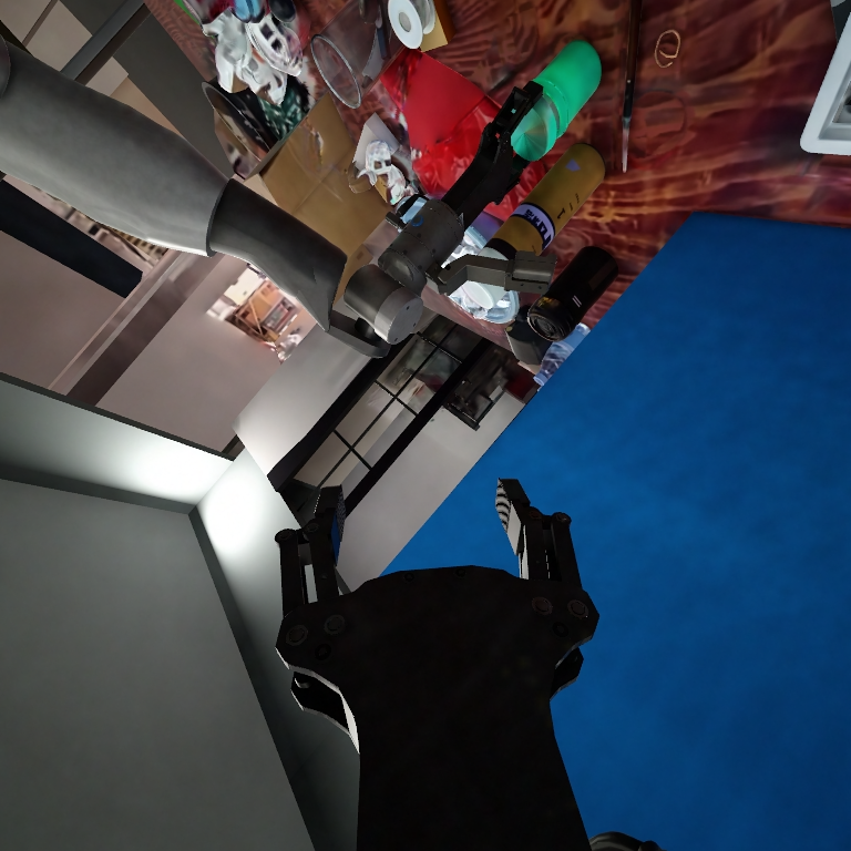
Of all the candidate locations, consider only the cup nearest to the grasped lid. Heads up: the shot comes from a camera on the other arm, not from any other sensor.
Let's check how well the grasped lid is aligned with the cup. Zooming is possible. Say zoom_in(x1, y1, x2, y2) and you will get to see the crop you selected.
zoom_in(470, 50, 590, 170)
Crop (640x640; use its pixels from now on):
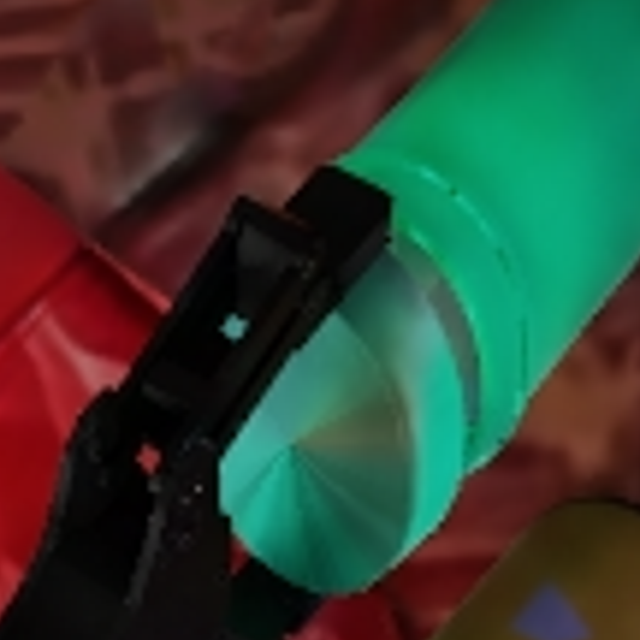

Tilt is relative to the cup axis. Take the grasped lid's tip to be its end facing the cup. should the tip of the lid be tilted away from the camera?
yes

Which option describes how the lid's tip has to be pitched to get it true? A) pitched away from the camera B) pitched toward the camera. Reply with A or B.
A

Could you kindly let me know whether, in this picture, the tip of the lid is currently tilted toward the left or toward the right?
The tip is tilted toward the right.

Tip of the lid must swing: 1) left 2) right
1

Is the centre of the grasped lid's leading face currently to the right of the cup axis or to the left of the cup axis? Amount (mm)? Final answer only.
Left, 1 mm

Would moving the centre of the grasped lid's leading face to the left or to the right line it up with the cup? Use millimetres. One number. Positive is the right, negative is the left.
1

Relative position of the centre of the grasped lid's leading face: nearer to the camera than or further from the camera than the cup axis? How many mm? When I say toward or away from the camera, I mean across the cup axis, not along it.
0 mm

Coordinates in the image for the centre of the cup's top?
(371, 361)

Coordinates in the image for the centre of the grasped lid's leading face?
(341, 392)

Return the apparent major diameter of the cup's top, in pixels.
314 px

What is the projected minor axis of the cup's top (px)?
217 px

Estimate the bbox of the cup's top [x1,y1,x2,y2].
[259, 202, 491, 503]

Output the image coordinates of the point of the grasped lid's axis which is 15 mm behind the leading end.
(291, 442)

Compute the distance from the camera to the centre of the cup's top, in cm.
55.6 cm

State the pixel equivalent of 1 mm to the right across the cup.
5.1

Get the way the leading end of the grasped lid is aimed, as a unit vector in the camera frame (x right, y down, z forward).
[0.71, -0.71, 0.00]

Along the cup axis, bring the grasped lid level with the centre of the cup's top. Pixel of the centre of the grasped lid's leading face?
(369, 359)

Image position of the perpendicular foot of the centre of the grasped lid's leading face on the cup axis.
(344, 393)
